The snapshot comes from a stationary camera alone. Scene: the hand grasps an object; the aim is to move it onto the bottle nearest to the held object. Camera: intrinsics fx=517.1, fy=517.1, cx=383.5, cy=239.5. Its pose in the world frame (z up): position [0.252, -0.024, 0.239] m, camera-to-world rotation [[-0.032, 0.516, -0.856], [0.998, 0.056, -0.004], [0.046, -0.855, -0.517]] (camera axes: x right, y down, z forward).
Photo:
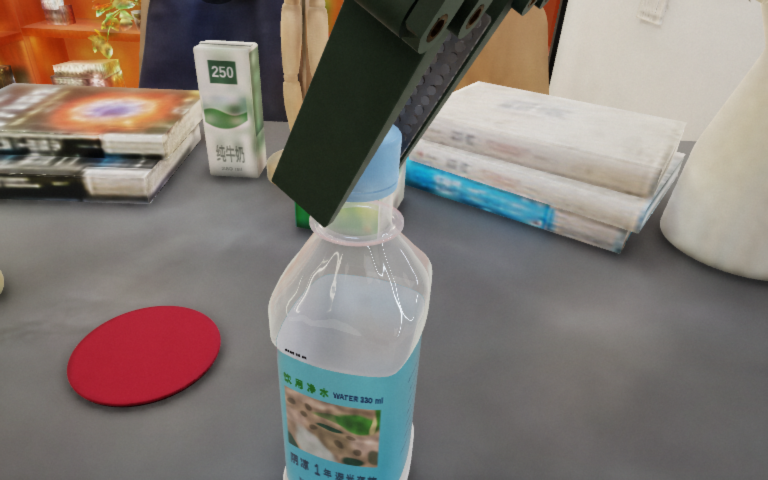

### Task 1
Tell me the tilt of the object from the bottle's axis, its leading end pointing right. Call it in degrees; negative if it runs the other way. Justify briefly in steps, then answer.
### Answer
Leading end at (351, 180)
10 mm back along its center line: (353, 153)
If it were straight, that would be at (352, 153)
The difference has a component of 1.2 px right
At about 3.01 px/mm, that's 1.2 / 3.01 = 0.4 mm
Its upper end leans asin(0.4 / 10) = 2° that way, so its leading end points left
Final answer: -2
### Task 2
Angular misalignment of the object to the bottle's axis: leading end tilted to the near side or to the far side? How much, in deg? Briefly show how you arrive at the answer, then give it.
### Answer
Leading end at (351, 180)
10 mm back along its center line: (353, 153)
If it were straight, that would be at (352, 153)
The difference has a component of 0.3 px to the near side
At about 1.13 px/mm, that's 0.3 / 1.13 = 0.3 mm
Its upper end leans asin(0.3 / 10) = 2° that way, so its leading end points to the far side
Final answer: far side, 2 degrees
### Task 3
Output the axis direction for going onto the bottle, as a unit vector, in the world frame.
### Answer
[0.00, 0.00, -1.00]
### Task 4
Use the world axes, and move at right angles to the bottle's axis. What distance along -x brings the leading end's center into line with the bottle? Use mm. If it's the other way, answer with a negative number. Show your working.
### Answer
Move right ≈ 2.0 mm, along [-0.07, 1.00, 0.00]
Move to the far side ≈ -1.2 mm, along [-1.00, -0.07, 0.00]
x: 2.0 × -0.07 + -1.2 × -1.0 = 1.1 mm
Final answer: -1.1
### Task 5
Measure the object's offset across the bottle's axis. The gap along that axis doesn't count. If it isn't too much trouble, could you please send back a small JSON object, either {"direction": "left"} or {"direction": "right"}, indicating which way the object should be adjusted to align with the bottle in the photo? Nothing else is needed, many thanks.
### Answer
{"direction": "right"}
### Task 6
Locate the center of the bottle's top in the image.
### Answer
(356, 218)
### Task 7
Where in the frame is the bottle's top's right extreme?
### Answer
(404, 219)
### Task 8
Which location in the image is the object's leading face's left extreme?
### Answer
(305, 178)
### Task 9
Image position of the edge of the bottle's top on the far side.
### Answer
(357, 196)
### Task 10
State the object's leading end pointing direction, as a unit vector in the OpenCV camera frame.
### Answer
[-0.09, 0.84, 0.54]
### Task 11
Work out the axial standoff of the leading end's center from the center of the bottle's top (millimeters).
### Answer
13.9 mm
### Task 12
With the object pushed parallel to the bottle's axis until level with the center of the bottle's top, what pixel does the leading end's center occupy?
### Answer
(351, 216)
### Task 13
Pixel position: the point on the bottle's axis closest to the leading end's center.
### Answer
(357, 182)
